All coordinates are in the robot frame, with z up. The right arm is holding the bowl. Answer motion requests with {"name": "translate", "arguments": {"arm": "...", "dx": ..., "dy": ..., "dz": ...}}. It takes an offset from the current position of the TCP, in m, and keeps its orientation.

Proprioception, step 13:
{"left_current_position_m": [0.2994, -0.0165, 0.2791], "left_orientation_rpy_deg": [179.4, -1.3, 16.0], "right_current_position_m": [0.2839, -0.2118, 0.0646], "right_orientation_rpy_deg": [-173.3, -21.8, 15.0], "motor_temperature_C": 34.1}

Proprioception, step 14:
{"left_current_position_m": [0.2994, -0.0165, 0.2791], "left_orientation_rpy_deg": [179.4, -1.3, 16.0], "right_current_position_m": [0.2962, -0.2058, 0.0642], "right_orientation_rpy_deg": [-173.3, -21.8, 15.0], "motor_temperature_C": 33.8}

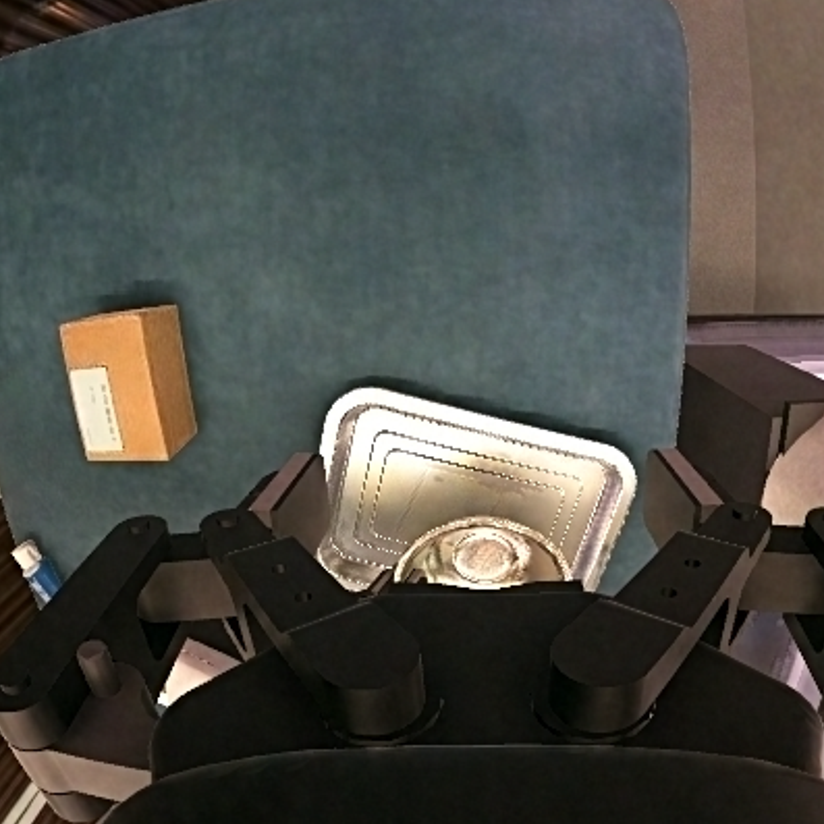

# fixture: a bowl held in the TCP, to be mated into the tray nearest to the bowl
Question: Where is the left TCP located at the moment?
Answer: [0.2994, -0.0165, 0.2791]

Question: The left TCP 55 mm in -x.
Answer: {"name": "translate", "arguments": {"arm": "left", "dx": -0.0550, "dy": 0.0000, "dz": 0.0000}}

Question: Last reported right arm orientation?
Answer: [-173.3, -21.8, 15.0]
